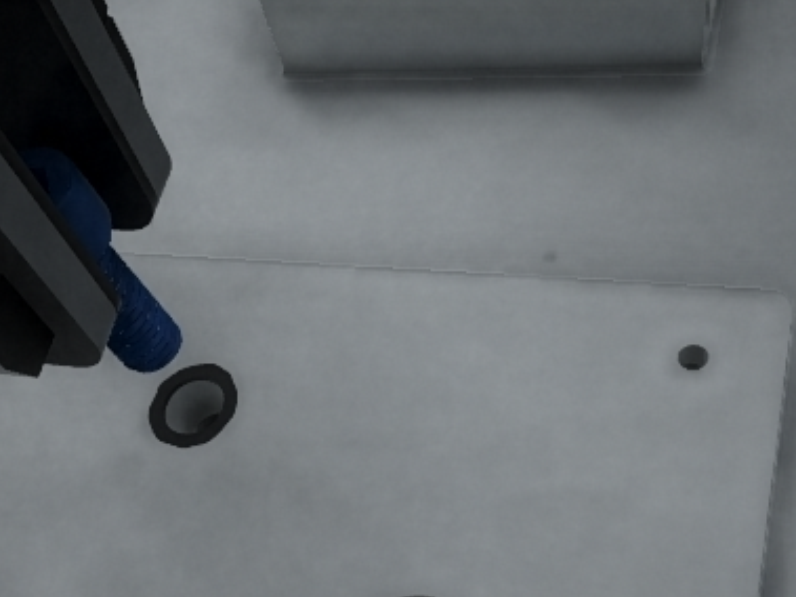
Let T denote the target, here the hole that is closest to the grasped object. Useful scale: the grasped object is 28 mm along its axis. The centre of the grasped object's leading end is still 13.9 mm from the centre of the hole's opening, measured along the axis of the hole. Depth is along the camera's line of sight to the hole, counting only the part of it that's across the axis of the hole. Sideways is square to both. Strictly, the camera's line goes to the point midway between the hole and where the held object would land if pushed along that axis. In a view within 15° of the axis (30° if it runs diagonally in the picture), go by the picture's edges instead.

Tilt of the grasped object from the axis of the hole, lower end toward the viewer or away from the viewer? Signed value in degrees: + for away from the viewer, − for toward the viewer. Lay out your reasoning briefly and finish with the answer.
Lower end at (152, 346)
10 mm back along its center line: (111, 299)
If it were straight, that would be at (118, 299)
The difference has a component of 4.1 px away from the viewer
At about 6.39 px/mm, that's 4.1 / 6.39 = 0.6 mm
Its top leans asin(0.6 / 10) = 3° that way, so its lower end points toward the viewer
Answer: -3

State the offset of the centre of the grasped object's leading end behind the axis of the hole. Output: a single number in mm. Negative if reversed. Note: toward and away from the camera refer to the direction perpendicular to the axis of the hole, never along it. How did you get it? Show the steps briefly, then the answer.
Lower end at (152, 346), hole at (193, 405)
Gap along the axis ≈ 13.9 mm
Pushed straight in, it lands at (192, 402)
Its miss has a component of 2.1 px away from the viewer
Scale that way ≈ 5.93 px/mm
Offset = 2.1 / 5.93 = 0.4 mm
Answer: 0.4

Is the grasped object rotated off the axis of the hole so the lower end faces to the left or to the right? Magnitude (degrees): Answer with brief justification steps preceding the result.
Lower end at (152, 346)
10 mm back along its center line: (111, 299)
If it were straight, that would be at (118, 299)
The difference has a component of 5.4 px to the left
At about 8.69 px/mm, that's 5.4 / 8.69 = 0.6 mm
Its top leans asin(0.6 / 10) = 3° that way, so its lower end points to the right
Answer: 3° right
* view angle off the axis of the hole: 37°
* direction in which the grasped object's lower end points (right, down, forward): [0.37, 0.42, 0.83]
